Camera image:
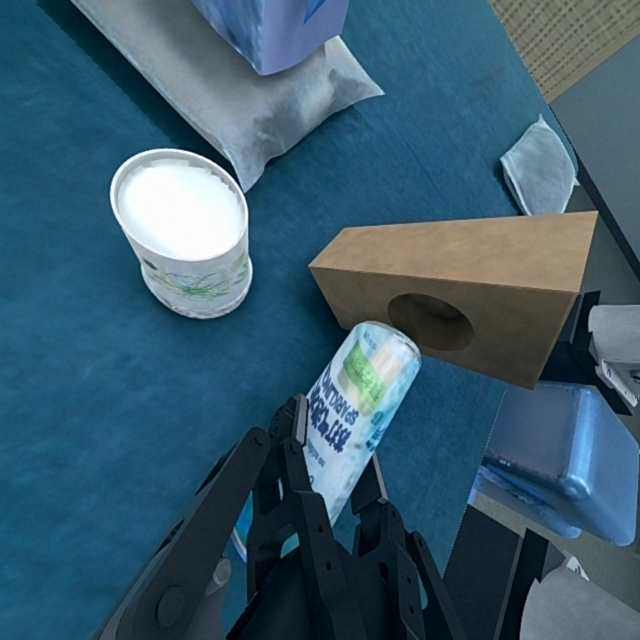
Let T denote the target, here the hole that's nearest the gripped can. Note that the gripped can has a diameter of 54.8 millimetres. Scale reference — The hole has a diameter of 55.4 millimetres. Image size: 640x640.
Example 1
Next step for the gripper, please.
Tilt the gripped can's rear end 6 degrees toward the camera, pivoting on its leading end. Move the gripped can 15.4 mm right and 23.8 mm toward the camera. Then push it straight in.
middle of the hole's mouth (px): (425, 324)
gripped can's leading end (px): (389, 340)
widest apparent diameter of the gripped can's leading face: 68 px
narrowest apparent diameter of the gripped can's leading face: 24 px
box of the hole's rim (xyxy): [387, 293, 474, 351]
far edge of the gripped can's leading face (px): (385, 350)
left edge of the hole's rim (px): (387, 305)
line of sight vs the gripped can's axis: 68 degrees
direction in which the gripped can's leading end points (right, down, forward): [0.58, -0.77, 0.28]
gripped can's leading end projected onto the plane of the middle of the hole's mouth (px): (396, 329)
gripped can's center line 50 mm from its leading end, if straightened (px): (354, 395)
